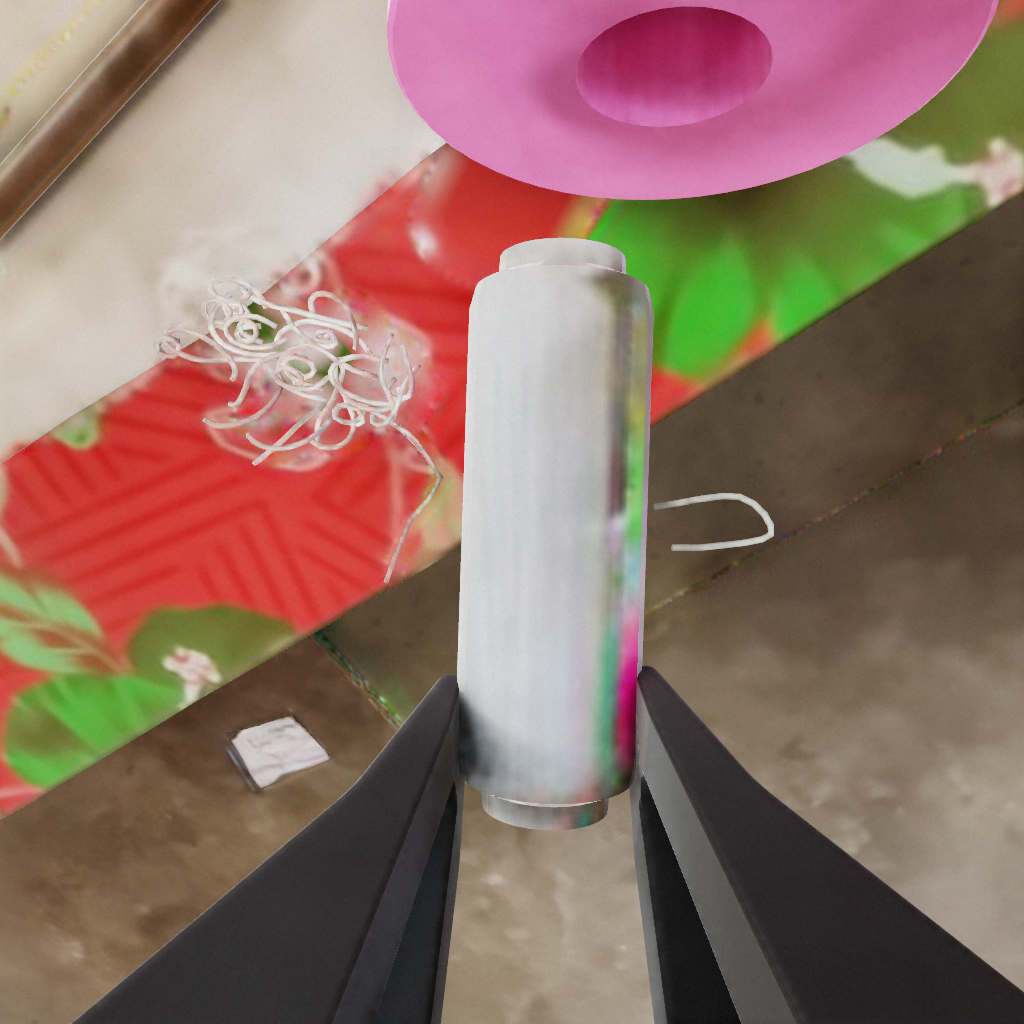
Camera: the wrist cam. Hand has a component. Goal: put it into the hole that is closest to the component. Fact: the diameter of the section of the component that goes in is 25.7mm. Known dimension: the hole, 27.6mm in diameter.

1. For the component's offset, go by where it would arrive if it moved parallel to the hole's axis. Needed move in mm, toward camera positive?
-2.9 mm
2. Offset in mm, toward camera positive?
2.9 mm
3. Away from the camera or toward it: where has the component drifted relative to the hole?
Toward it
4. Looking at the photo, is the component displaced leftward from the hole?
Yes
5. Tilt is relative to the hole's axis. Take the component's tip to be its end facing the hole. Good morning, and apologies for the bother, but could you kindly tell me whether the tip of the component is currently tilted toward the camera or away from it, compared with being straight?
Toward
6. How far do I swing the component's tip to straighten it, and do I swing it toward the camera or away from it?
3°, away from the camera
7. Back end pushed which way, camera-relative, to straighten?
Toward the camera.
